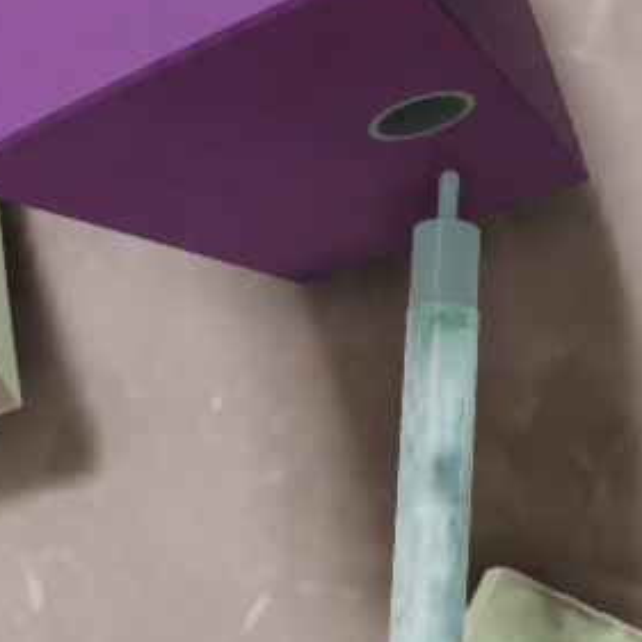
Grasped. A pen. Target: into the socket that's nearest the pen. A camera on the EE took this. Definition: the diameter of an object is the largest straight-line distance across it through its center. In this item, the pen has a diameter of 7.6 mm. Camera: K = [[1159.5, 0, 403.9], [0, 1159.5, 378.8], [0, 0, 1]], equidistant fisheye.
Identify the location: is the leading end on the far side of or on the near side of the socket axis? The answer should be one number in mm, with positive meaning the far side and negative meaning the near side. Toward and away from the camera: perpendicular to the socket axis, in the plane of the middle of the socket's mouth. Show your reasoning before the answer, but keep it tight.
Leading end at [449, 171], socket at [421, 116]
Gap along the axis ≈ 4.1 mm
Pushed straight in, it lands at [439, 138]
Its miss has a component of 25.6 px to the far side
Scale that way ≈ 3.05 px/mm
Offset = 25.6 / 3.05 = 8.4 mm
Answer: +8.4
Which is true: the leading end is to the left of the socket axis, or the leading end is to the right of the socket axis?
Right
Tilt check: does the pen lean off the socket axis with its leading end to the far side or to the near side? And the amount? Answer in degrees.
8 degrees to the far side
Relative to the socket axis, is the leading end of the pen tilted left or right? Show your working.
Leading end at [449, 171]
30 mm back along its center line: [436, 436]
If it were straight, that would be at [527, 429]
The difference has a component of 88.0 px left
At about 9.46 px/mm, that's 88.0 / 9.46 = 9.3 mm
Its back end leans asin(9.3 / 30) = 18° that way, so its leading end points right
Answer: Right
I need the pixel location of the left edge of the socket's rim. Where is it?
[376, 130]
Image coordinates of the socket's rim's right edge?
[467, 102]
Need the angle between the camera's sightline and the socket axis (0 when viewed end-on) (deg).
70
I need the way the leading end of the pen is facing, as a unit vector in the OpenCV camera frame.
[0.05, -0.97, 0.23]
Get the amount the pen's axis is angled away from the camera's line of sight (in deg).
66
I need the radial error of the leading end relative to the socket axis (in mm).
8.5
